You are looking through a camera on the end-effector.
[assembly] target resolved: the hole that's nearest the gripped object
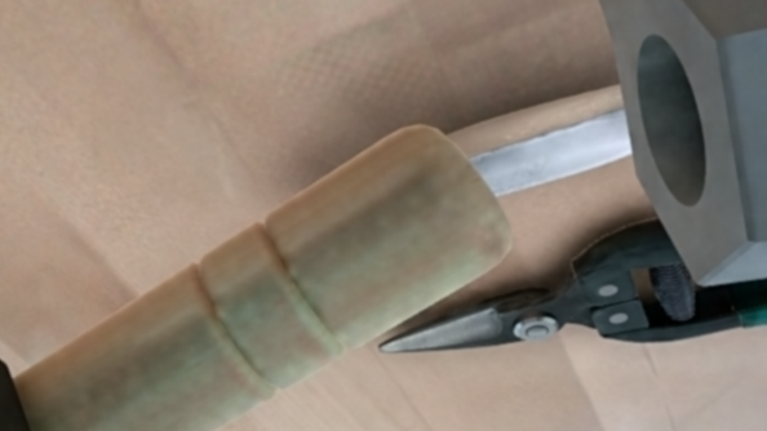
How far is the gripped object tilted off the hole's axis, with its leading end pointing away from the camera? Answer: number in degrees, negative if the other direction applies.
1
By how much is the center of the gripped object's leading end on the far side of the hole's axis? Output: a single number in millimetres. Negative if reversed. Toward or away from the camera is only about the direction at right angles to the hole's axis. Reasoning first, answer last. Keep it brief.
Leading end at (477, 176), hole at (668, 120)
Gap along the axis ≈ 19.8 mm
Pushed straight in, it lands at (699, 137)
Its miss has a component of 25.8 px toward the camera
Scale that way ≈ 3.36 px/mm
Offset = 25.8 / 3.36 = 7.7 mm
Final answer: -7.7
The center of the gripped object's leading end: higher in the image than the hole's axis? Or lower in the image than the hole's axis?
Lower
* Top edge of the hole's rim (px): (648, 35)
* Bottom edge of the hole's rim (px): (688, 206)
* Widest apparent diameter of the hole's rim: 176 px
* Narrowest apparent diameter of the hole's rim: 57 px
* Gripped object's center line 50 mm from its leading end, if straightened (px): (36, 255)
